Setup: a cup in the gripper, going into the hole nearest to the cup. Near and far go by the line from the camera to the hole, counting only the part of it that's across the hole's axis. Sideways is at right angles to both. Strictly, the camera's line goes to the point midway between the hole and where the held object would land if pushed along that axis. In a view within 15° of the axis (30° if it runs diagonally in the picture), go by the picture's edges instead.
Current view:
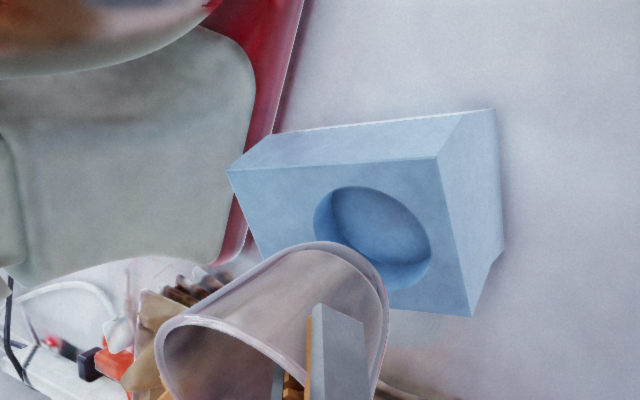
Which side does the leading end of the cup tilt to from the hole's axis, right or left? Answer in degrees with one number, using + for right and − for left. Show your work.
Leading end at [340, 282]
50 mm back along its center line: [268, 380]
If it were straight, that would be at [271, 383]
The difference has a component of 3.8 px left
At about 3.2 px/mm, that's 3.8 / 3.2 = 1.2 mm
Its back end leans asin(1.2 / 50) = 1° that way, so its leading end points right
=> 1

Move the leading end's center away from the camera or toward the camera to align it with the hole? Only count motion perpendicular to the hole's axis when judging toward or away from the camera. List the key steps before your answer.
Leading end at [340, 282], hole at [369, 240]
Gap along the axis ≈ 33.2 mm
Pushed straight in, it lands at [373, 233]
Its miss has a component of 8.7 px toward the camera
Scale that way ≈ 1.66 px/mm
Offset = 8.7 / 1.66 = 5.2 mm
=> Away
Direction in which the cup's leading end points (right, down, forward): [0.48, -0.51, 0.72]
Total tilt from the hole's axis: 1 degree
